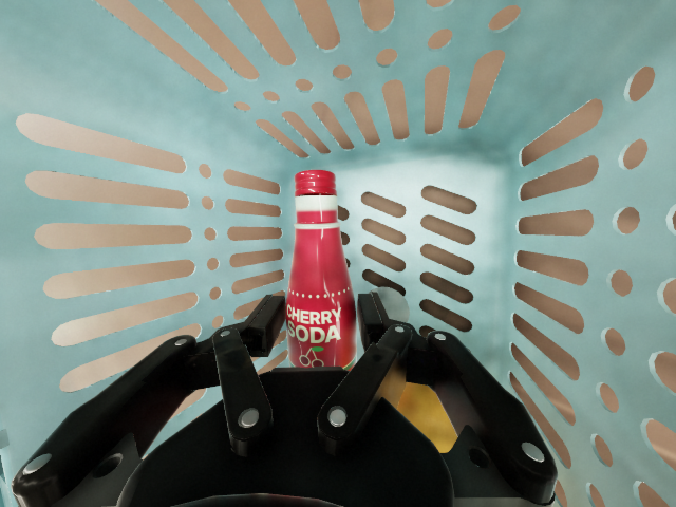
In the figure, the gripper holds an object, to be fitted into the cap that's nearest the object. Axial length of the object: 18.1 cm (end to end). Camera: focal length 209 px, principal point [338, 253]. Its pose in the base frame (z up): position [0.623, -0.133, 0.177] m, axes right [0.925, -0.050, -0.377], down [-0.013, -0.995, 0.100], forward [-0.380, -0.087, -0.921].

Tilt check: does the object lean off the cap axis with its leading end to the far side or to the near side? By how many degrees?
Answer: Near side, 7°
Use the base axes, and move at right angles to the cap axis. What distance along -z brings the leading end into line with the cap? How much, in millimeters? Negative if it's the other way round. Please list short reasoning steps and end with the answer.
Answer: Move right ≈ -0.1 mm, along [0.89, 0.00, -0.46]
Move to the far side ≈ 18.0 mm, along [-0.46, 0.00, -0.89]
z: -0.1 × -0.46 + 18.0 × -0.89 = -16.0 mm
Final answer: 16.0
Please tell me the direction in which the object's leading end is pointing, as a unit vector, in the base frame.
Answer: [0.07, 0.99, 0.10]
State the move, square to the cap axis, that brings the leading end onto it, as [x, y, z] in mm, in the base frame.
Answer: [-8.4, 0.0, -15.9]
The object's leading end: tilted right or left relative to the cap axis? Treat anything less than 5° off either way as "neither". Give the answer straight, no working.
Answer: neither
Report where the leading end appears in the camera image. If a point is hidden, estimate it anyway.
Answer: [316, 197]
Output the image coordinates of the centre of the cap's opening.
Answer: [316, 197]
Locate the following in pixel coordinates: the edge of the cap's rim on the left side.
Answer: [296, 198]
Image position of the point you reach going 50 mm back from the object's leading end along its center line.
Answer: [319, 267]
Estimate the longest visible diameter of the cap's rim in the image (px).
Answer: 38 px
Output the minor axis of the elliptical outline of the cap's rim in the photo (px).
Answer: 7 px
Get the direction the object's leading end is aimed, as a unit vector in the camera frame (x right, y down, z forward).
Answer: [-0.02, -0.98, -0.20]
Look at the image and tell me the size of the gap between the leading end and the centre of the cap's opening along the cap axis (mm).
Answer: 3.1 mm
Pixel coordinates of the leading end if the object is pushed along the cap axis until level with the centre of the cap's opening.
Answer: [316, 192]
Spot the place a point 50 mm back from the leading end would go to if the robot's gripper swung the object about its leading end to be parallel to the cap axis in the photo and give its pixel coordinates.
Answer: [320, 269]
